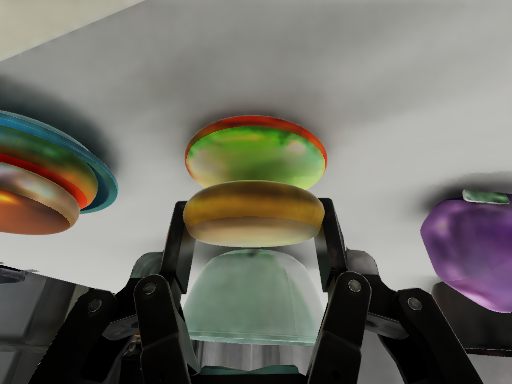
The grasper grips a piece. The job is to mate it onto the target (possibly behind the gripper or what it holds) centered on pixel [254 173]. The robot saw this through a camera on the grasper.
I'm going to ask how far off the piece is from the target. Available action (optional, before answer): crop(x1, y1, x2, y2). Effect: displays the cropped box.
crop(80, 60, 320, 300)
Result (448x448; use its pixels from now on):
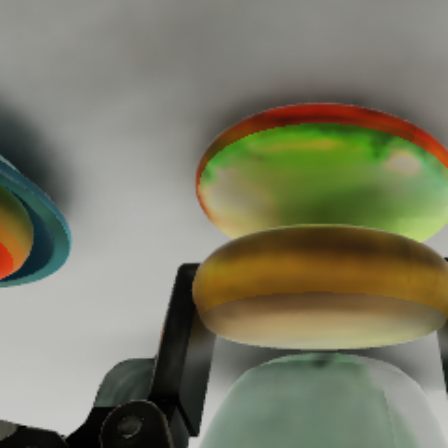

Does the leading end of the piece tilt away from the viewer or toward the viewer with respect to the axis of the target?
toward

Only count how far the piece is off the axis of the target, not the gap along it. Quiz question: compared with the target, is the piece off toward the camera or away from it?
Toward it

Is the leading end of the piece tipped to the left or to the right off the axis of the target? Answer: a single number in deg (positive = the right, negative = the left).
-1.5

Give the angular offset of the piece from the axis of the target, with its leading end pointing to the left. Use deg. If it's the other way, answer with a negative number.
1.5
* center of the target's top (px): (325, 211)
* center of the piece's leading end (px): (327, 260)
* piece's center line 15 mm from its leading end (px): (326, 316)
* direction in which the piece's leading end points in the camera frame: [0.01, -0.93, 0.36]
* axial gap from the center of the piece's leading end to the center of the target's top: 18.3 mm
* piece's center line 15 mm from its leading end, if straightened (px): (325, 314)
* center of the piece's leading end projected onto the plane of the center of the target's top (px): (329, 201)
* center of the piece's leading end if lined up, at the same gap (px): (322, 268)
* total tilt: 8.6°
